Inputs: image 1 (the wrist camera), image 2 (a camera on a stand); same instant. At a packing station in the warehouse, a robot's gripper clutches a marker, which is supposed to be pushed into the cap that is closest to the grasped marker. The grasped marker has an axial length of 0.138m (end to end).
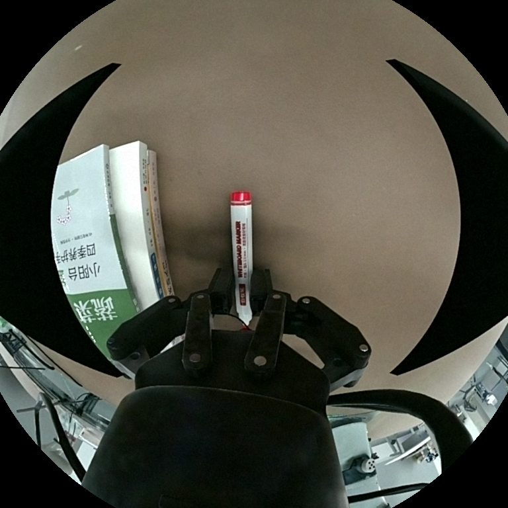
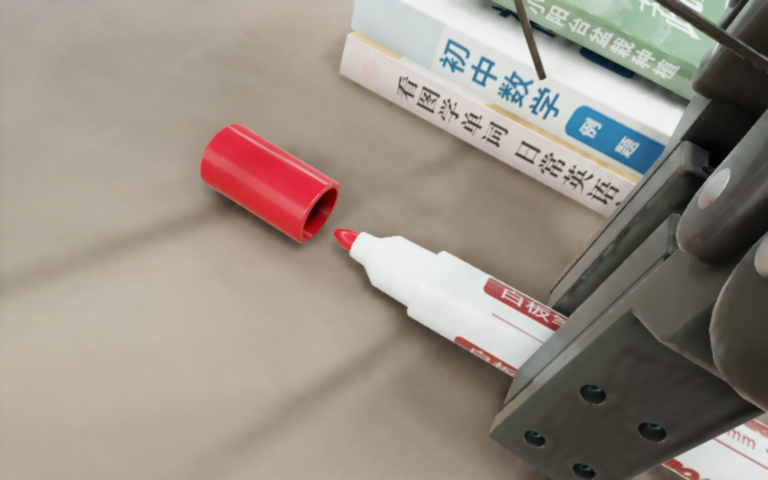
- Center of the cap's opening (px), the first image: [245, 332]
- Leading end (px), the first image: [245, 327]
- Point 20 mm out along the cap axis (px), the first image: [244, 317]
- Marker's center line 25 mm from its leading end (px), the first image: [245, 309]
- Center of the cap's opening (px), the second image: [320, 213]
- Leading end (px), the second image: [335, 231]
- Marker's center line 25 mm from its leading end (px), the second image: [428, 284]
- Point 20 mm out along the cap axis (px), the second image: [391, 257]
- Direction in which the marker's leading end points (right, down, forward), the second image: [-0.85, -0.47, 0.22]
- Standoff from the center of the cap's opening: 5 mm
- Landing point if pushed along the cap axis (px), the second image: [317, 220]
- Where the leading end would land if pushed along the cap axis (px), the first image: [246, 331]

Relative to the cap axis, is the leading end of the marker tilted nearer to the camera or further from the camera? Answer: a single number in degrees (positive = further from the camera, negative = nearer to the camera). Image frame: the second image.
3

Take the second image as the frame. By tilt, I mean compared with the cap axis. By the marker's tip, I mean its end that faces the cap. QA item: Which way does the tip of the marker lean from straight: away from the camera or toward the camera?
The tip leans 3° away from the camera.

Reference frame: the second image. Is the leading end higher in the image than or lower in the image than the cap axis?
Lower

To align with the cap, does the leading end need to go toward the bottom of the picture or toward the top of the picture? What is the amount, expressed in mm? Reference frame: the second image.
2 mm up

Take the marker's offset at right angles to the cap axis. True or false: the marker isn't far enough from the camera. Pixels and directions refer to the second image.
False

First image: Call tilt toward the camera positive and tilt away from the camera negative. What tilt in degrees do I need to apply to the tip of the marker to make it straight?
+4°

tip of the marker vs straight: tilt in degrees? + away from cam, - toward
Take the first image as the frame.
+4°

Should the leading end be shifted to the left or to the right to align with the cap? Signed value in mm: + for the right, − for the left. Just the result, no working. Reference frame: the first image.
-1
